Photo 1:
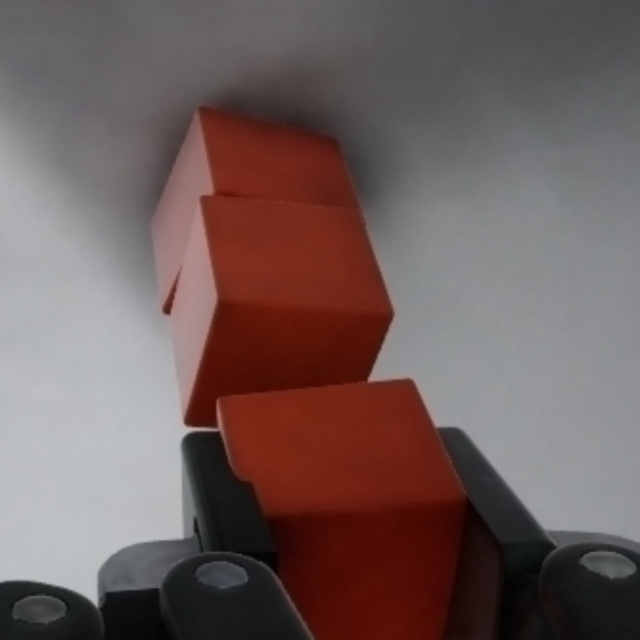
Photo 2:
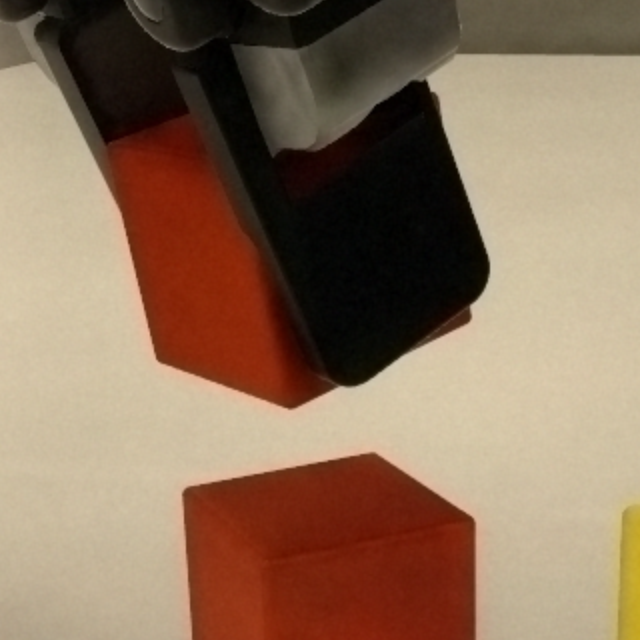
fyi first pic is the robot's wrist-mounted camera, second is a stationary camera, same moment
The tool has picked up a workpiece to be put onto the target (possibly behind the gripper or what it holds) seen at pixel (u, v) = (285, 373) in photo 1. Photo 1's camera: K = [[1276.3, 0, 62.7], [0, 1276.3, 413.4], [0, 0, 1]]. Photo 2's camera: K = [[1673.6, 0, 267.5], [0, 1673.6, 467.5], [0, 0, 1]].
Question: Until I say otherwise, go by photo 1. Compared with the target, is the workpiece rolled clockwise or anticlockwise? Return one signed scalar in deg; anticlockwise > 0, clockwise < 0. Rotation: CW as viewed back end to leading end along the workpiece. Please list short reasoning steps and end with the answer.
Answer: Across its leading end, its midline runs from [219, 472] to [409, 454]
Matched to the target, that would run from [221, 454] to [405, 471]
So it's rolled about 13° anticlockwise
=> 13

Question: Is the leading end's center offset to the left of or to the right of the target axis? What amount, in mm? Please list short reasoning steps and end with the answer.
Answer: Leading end at [314, 463], target at [285, 373]
Gap along the axis ≈ 18.2 mm
Pushed straight on, it lands at [292, 372]
Its miss has a component of 6.9 px to the right
Scale that way ≈ 6.99 px/mm
Offset = 6.9 / 6.99 = 1.0 mm
=> 1.0 mm right

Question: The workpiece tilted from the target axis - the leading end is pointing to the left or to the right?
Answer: Left

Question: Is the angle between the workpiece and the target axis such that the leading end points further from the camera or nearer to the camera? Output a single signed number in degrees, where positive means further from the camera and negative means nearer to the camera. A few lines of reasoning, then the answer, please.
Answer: Leading end at [314, 463]
20 mm back along its center line: [344, 560]
If it were straight, that would be at [341, 580]
The difference has a component of 17.0 px nearer to the camera
At about 4.97 px/mm, that's 17.0 / 4.97 = 3.4 mm
Its back end leans asin(3.4 / 20) = 10° that way, so its leading end points further from the camera
=> 10
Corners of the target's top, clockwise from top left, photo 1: [218, 297], [398, 313], [345, 441], [181, 429]
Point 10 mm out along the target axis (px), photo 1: [296, 421]
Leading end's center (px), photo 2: [312, 344]
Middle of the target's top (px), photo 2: [323, 501]
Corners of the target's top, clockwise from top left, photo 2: [178, 485], [376, 448], [480, 517], [262, 562]
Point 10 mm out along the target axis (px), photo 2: [320, 417]
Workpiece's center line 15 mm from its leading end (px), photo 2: [286, 214]
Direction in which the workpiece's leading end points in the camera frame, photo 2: [0.19, 0.88, 0.42]
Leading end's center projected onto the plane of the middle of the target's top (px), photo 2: [317, 498]

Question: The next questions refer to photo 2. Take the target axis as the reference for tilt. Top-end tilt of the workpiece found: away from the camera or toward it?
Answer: The top end is tilted 6° toward the camera.

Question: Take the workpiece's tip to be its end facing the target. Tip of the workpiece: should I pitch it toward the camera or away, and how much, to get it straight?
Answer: Toward, 6°
